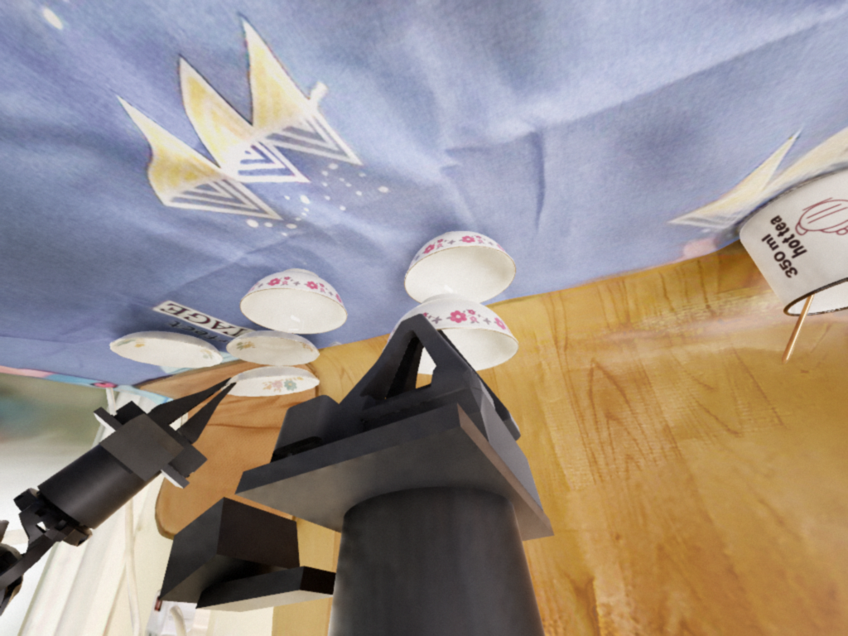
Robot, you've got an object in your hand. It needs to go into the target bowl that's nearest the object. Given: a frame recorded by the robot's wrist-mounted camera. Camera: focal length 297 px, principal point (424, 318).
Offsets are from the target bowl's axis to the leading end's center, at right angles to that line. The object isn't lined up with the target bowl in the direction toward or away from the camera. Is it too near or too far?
Too near

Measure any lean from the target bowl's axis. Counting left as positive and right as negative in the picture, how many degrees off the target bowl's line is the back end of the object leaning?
2°

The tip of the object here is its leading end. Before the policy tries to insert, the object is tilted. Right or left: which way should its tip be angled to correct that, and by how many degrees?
Left, 2 degrees

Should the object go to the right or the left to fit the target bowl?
It should go to the right.

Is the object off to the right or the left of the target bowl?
It's off to the left.

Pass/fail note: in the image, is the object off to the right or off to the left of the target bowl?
Off to the left
